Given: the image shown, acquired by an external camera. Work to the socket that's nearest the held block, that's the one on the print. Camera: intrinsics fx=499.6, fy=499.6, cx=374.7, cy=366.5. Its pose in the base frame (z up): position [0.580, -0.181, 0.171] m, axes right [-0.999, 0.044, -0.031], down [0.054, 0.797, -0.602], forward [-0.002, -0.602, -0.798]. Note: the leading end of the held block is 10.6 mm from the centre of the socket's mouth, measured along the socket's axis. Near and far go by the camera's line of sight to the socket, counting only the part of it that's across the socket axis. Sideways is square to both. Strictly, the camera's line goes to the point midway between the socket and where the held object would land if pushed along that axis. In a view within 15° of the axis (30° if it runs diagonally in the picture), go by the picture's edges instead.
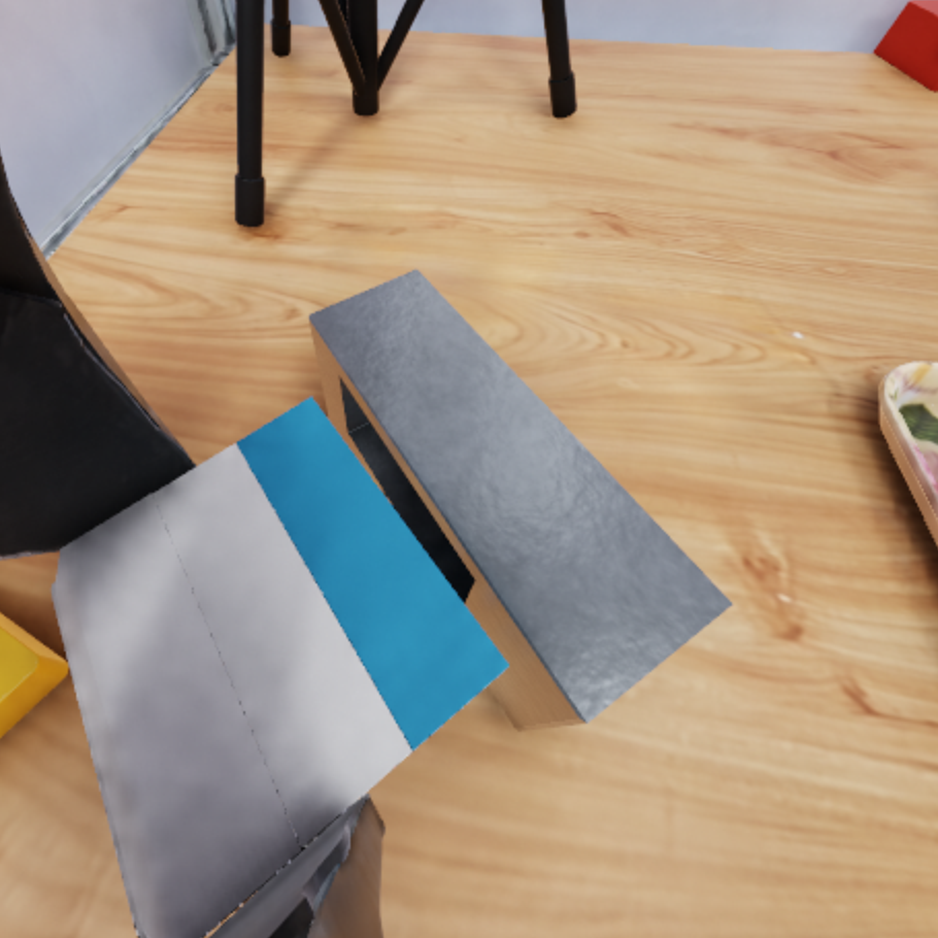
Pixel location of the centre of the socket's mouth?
(397, 490)
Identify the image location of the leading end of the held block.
(398, 532)
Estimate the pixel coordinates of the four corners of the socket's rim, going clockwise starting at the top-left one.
(338, 374), (475, 580), (460, 613), (347, 432)
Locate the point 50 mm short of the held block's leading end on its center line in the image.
(186, 688)
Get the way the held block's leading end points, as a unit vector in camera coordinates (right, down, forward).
[0.82, -0.51, 0.26]
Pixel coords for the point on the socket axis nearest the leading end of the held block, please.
(364, 508)
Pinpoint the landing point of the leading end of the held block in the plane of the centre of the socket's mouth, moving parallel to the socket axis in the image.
(439, 508)
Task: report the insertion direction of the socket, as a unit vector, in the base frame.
[-0.89, -0.46, 0.00]
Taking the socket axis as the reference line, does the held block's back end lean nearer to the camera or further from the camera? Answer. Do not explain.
further
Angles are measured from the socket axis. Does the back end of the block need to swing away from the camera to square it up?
No
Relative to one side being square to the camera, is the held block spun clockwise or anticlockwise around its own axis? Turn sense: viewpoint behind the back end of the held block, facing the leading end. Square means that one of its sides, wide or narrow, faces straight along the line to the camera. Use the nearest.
anticlockwise
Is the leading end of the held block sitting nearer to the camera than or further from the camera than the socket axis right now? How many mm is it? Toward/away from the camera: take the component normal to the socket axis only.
Can't tell exactly from this view: probably between 31.0 mm nearer and 19.0 mm nearer. I'd look again from closer, or from another side.
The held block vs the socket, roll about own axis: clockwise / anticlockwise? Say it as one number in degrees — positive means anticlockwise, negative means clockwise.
+1
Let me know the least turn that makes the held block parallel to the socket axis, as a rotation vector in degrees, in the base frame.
[2, -4, -4]
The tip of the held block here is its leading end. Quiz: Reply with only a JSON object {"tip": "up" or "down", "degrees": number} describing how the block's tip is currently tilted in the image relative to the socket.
{"tip": "up", "degrees": 5}
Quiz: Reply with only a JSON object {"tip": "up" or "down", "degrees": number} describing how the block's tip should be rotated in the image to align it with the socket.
{"tip": "down", "degrees": 5}
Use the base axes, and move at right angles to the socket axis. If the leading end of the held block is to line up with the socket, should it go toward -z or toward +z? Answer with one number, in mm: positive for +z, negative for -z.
-25.0
